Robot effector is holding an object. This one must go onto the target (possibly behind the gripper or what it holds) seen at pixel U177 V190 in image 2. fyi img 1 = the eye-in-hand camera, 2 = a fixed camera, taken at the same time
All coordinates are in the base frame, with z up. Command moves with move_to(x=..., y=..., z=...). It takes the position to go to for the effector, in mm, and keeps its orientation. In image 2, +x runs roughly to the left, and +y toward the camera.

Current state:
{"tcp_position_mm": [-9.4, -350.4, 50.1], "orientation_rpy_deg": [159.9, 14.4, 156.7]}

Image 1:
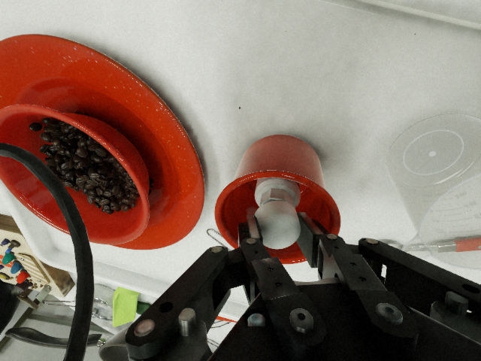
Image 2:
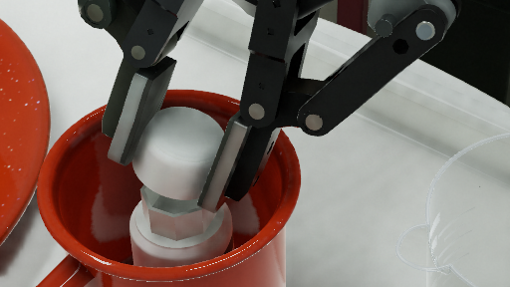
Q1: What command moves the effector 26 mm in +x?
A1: move_to(x=16.6, y=-350.4, z=50.1)
